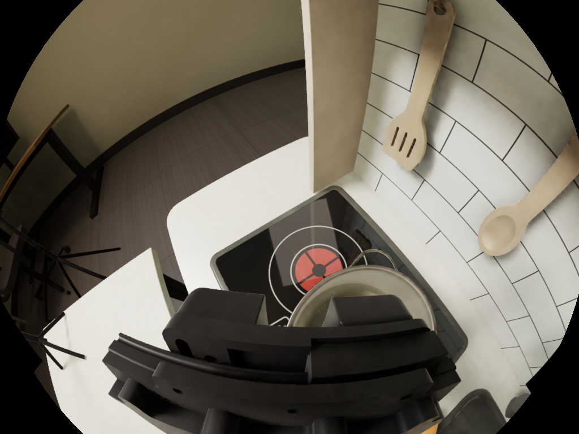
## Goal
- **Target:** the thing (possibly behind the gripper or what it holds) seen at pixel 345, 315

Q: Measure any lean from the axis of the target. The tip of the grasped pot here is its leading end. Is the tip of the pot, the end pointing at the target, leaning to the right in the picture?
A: No

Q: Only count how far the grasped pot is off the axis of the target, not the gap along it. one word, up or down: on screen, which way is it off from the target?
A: down

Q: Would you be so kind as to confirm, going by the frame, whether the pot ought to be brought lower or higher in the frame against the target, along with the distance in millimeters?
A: Higher, 25.0 mm

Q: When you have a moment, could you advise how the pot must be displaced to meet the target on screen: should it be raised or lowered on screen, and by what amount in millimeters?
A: Raised, 25.0 mm
